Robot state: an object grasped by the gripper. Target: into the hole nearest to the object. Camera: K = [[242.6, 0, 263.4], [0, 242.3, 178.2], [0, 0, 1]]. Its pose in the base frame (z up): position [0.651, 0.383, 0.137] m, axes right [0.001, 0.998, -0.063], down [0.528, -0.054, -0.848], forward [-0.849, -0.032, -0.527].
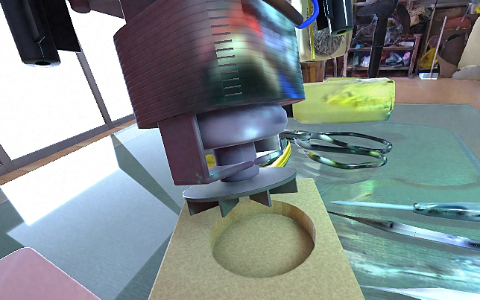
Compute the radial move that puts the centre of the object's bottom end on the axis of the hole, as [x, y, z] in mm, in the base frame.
[3.6, 9.2, 0.0]

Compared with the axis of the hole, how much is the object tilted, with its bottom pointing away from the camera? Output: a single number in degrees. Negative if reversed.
-21

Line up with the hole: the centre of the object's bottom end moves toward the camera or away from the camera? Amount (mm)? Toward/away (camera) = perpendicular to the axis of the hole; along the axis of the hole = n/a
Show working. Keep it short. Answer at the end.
Bottom at (243, 196), hole at (262, 231)
Gap along the axis ≈ 25.8 mm
Pushed straight in, it lands at (247, 228)
Its miss has a component of 5.0 px away from the camera
Scale that way ≈ 1.1 px/mm
Offset = 5.0 / 1.1 = 4.5 mm
So: toward, 4.5 mm

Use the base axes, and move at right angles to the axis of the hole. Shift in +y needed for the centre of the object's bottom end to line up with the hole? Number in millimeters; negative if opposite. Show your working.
Move right ≈ 8.8 mm, along [-0.11, 0.99, 0.00]
Move away from the camera ≈ -4.6 mm, along [-0.99, -0.11, 0.00]
y: 8.8 × 0.99 + -4.6 × -0.11 = 9.2 mm
So: 9.2

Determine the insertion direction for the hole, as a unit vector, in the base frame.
[0.00, 0.00, -1.00]

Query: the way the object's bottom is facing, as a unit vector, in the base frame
[0.34, 0.12, -0.93]

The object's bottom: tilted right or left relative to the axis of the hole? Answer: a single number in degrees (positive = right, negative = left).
5

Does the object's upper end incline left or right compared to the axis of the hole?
left

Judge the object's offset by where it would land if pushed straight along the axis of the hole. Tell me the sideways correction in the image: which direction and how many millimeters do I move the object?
Right, 8.8 mm

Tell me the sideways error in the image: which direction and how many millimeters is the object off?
Left, 8.8 mm

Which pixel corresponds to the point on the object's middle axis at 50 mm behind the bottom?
(225, 109)

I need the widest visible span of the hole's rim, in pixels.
108 px

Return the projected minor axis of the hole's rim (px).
77 px

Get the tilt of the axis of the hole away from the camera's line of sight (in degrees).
46 degrees

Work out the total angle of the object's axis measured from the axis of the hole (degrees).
22 degrees
